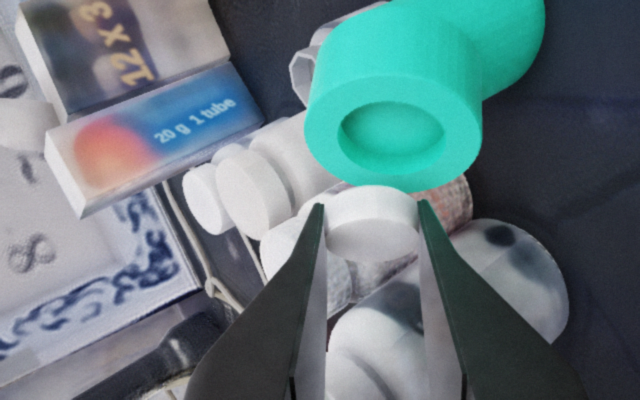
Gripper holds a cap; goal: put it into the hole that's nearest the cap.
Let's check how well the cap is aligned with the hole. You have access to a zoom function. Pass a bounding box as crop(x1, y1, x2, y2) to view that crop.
crop(240, 40, 500, 300)
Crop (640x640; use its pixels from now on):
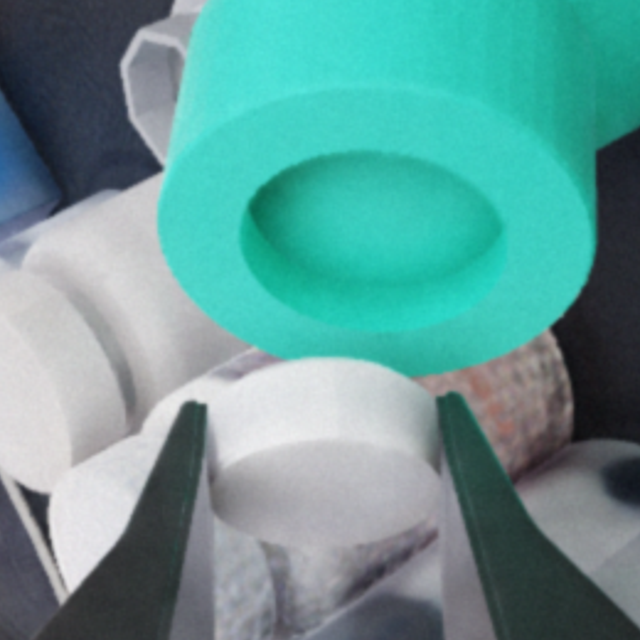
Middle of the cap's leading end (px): (320, 412)
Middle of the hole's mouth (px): (372, 246)
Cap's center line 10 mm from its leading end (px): (323, 490)
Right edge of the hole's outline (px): (508, 259)
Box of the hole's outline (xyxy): [239, 151, 507, 331]
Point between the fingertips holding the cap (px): (332, 440)
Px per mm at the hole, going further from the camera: 6.0
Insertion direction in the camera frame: [0.13, -0.80, 0.59]
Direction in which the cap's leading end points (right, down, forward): [0.00, -0.86, 0.51]
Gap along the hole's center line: 11.4 mm
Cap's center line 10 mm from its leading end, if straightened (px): (312, 484)
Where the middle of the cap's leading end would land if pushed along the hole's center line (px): (328, 335)
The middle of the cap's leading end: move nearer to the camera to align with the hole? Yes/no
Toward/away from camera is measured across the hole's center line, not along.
Yes
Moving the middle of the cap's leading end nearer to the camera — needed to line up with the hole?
Yes
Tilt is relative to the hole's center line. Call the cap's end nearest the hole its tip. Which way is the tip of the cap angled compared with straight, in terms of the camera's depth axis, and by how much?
Toward the camera, 6°
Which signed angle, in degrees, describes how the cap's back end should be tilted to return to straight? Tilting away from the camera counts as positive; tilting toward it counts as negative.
-6°
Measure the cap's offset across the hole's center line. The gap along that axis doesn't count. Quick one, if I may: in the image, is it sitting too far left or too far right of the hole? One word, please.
left
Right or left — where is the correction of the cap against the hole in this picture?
Right
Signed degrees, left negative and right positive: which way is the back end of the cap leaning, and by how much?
+8°
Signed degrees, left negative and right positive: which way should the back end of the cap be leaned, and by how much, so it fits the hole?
-8°
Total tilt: 10°
